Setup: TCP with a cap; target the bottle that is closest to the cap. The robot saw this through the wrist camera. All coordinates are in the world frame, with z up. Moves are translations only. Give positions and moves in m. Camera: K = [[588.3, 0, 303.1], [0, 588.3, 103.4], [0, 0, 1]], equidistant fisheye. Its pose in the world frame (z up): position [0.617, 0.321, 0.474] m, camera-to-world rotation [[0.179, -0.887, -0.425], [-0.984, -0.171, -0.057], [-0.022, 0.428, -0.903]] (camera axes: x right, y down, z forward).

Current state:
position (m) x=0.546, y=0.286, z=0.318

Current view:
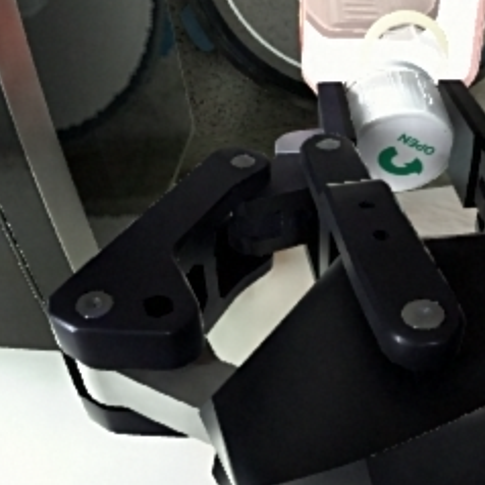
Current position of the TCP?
x=0.546, y=0.286, z=0.318
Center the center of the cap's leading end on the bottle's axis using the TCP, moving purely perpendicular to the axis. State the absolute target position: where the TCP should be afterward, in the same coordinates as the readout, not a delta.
x=0.549, y=0.275, z=0.318
